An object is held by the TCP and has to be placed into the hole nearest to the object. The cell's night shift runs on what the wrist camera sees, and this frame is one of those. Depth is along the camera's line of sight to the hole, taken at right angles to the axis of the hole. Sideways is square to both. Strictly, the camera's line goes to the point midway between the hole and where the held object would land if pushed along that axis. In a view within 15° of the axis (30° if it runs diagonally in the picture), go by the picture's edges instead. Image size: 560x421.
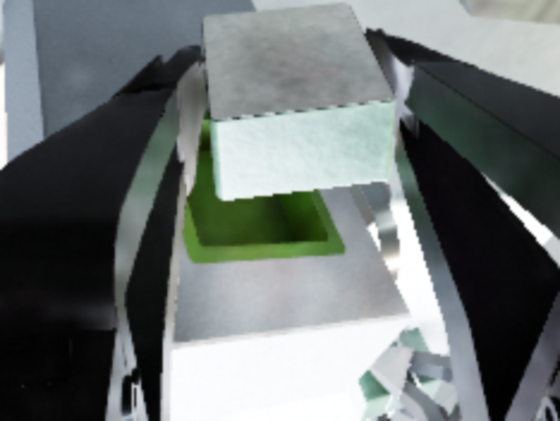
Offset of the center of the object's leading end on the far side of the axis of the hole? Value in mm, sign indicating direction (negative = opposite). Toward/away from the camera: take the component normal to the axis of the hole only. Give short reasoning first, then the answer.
Leading end at (290,129), hole at (244,176)
Gap along the axis ≈ 29.5 mm
Pushed straight in, it lands at (238,211)
Its miss has a component of 31.4 px toward the camera
Scale that way ≈ 2.84 px/mm
Offset = 31.4 / 2.84 = 11.1 mm
So: -11.1
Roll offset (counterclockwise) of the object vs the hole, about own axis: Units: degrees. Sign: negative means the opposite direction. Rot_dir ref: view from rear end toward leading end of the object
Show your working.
Across its leading end, its midline runs from (211,138) to (367,120)
Matched to the hole, that would run from (214,152) to (359,108)
So it's rolled about 14° clockwise
So: -14
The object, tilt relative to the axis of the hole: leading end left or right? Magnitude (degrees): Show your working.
Leading end at (290,129)
20 mm back along its center line: (287,57)
If it were straight, that would be at (329,65)
The difference has a component of 40.2 px left
At about 4.71 px/mm, that's 40.2 / 4.71 = 8.5 mm
Its rear end leans asin(8.5 / 20) = 25° that way, so its leading end points right
So: right, 25°
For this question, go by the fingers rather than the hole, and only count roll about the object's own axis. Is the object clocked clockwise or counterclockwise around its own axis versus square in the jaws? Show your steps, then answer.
Across its leading end, its midline runs from (211,138) to (367,120)
Square in the fingers, that would run from (211,135) to (368,123)
So it's rolled about 3° counterclockwise
So: counterclockwise
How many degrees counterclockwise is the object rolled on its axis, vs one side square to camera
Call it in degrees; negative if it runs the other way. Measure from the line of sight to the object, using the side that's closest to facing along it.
9
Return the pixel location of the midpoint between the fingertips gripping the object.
(284,46)
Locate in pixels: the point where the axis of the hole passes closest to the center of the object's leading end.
(292,97)
